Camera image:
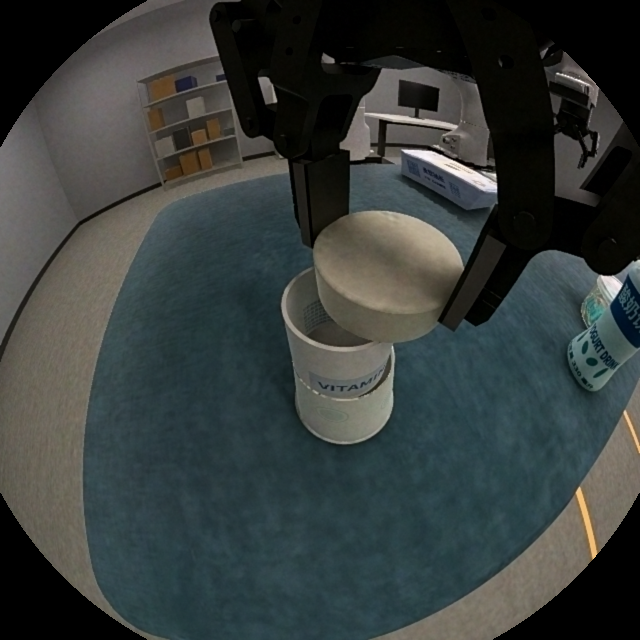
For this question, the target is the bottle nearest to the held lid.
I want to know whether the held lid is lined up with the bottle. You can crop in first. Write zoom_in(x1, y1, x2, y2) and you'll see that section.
zoom_in(240, 160, 540, 460)
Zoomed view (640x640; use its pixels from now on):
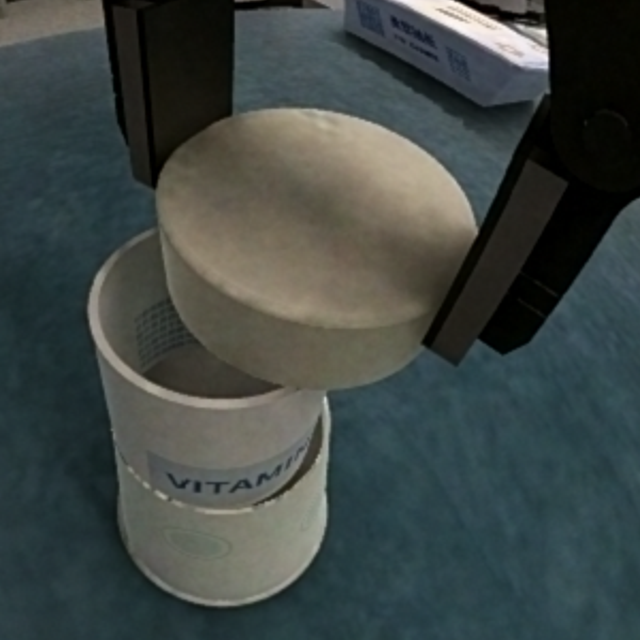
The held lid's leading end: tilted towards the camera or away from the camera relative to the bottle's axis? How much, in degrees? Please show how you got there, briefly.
If it were straight, the held lid would be seen about 48° from end-on
It's seen about 44° from end-on
Its back end leans 48 - 44 = 4° towards the camera, so its leading end points away from the camera
So: away, 4°
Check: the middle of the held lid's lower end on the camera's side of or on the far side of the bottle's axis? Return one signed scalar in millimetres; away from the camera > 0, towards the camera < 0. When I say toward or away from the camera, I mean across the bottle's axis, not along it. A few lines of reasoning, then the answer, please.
Leading end at [307, 268], bottle at [219, 296]
Gap along the axis ≈ 3.0 mm
Pushed straight on, it lands at [304, 279]
Its miss has a component of 28.0 px away from the camera
Scale that way ≈ 3.73 px/mm
Offset = 28.0 / 3.73 = 7.5 mm
So: 7.5
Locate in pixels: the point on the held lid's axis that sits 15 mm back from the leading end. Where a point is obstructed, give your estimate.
[319, 208]
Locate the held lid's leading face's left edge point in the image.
[169, 250]
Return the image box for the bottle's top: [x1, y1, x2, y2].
[88, 216, 348, 408]
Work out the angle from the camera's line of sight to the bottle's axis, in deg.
44°
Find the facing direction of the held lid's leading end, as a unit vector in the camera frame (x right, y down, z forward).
[0.05, 0.57, 0.82]
